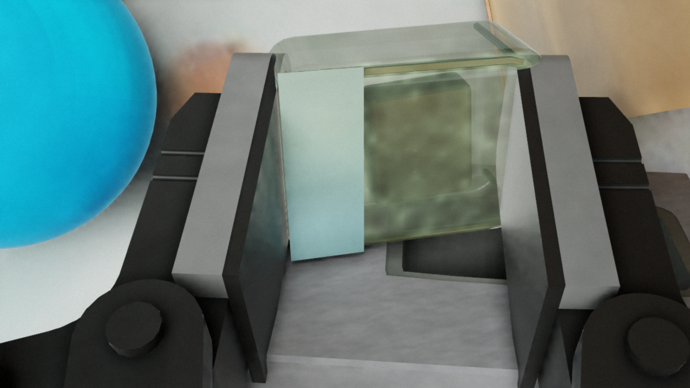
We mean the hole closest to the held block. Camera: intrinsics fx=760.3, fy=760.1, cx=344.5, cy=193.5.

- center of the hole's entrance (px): [538, 240]
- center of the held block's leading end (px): [398, 226]
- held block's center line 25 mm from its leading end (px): [398, 67]
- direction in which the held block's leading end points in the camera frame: [0.04, 0.84, 0.54]
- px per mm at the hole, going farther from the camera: 4.0
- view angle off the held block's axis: 55°
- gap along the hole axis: 0.8 mm
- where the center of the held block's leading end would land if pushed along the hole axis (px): [397, 230]
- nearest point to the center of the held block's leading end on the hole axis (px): [538, 235]
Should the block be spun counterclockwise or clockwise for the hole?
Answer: Clockwise
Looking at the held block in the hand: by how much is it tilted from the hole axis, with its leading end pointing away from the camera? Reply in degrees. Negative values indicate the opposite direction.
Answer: 1
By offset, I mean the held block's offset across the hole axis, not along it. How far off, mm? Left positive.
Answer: 20.2 mm
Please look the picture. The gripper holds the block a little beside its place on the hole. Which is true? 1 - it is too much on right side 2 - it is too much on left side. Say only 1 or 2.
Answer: 2
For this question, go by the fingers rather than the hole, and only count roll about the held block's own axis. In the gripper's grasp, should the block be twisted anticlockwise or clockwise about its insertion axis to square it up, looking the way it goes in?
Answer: Clockwise
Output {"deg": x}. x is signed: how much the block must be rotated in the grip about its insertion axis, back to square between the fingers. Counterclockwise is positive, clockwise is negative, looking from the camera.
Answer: {"deg": -16}
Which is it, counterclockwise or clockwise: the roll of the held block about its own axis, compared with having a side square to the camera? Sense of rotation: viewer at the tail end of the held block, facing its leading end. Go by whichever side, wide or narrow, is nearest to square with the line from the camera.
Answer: counterclockwise
